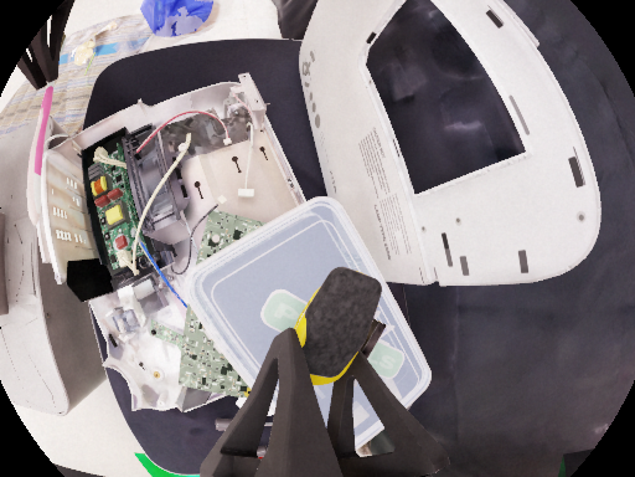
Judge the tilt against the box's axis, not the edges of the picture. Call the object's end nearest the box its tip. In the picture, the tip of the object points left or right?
left
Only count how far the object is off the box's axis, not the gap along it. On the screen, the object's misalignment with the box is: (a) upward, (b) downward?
(a) upward
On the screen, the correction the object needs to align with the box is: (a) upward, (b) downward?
(b) downward
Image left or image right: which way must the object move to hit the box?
Image right
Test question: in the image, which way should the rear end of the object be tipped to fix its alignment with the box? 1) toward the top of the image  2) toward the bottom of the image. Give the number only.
1
